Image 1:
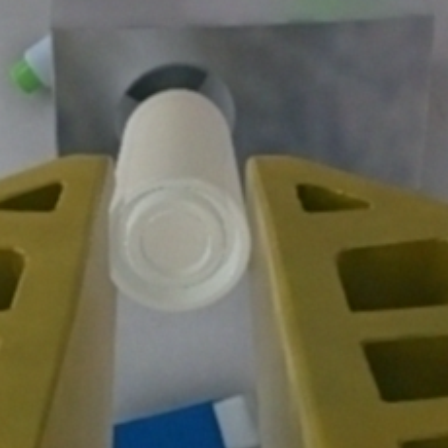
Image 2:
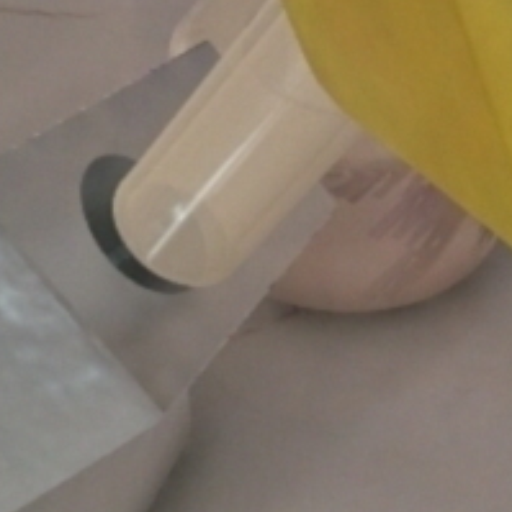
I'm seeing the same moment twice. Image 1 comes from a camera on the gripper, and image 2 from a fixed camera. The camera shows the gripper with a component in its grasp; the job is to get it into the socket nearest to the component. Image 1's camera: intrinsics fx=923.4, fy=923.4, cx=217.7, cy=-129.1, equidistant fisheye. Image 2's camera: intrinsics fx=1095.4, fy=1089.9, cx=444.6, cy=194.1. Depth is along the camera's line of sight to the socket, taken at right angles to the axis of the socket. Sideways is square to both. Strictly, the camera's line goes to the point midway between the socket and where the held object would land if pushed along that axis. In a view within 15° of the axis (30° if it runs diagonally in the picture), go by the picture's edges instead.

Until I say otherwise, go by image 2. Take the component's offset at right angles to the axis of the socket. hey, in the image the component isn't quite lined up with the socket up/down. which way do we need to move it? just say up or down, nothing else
up
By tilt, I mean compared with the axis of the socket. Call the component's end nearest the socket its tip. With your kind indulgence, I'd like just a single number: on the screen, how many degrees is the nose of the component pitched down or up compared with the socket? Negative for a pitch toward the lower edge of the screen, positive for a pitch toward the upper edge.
-10.4°
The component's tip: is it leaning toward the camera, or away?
away
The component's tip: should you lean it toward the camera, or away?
toward
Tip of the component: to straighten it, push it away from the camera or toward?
Toward
